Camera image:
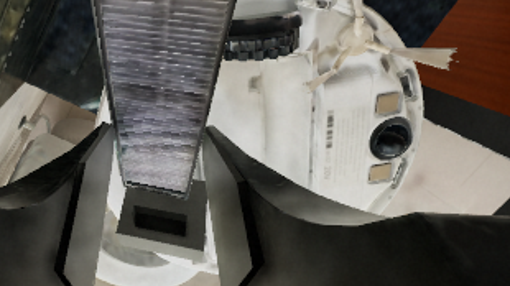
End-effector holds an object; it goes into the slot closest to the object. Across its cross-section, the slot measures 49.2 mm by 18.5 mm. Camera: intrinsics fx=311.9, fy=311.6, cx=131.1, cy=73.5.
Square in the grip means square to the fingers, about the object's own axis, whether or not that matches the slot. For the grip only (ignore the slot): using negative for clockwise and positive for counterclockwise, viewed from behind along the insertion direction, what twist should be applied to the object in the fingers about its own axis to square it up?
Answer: 10°
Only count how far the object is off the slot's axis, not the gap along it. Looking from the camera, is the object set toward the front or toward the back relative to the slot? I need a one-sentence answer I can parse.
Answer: It is set toward the front.
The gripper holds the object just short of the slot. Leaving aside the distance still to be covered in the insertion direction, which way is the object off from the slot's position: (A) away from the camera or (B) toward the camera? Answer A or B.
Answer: B
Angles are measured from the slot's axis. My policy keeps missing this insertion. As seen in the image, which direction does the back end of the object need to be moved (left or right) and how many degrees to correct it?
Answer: Left, 3 degrees
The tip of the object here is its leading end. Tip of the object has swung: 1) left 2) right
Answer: 1
